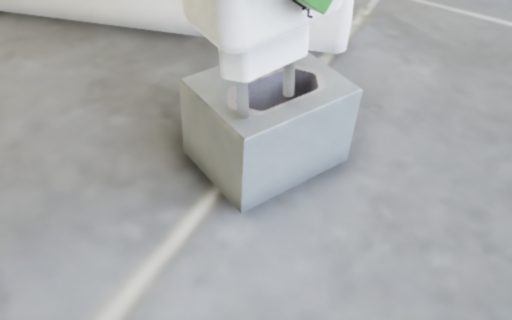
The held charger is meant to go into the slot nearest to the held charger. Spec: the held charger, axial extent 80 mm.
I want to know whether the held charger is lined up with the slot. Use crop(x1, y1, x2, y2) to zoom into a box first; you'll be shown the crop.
crop(140, 0, 420, 280)
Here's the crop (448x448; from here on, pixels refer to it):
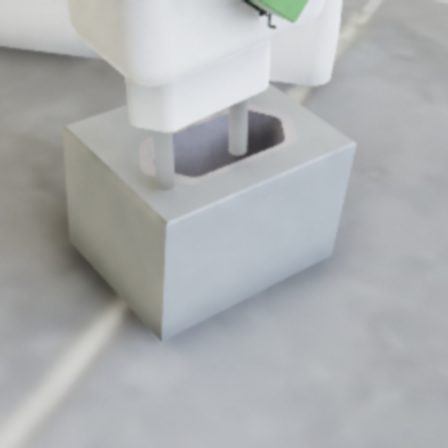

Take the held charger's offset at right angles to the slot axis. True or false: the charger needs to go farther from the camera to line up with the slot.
True

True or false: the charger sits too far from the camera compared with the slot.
False

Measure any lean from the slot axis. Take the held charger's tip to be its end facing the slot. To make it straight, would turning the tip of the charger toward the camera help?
Yes

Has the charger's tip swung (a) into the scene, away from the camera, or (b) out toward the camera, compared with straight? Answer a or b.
a

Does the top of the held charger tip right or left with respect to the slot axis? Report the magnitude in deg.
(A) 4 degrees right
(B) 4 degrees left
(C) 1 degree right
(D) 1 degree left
B

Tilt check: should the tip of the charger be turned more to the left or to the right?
left

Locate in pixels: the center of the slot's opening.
[219, 141]

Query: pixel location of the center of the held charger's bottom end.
[202, 167]

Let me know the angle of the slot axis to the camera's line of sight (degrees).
56 degrees

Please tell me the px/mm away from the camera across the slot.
2.6

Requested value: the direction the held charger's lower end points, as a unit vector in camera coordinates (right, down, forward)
[0.03, 0.70, 0.71]

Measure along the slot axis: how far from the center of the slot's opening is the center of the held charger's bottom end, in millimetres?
1.8 mm

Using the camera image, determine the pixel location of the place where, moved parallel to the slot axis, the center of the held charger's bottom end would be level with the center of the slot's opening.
[201, 173]
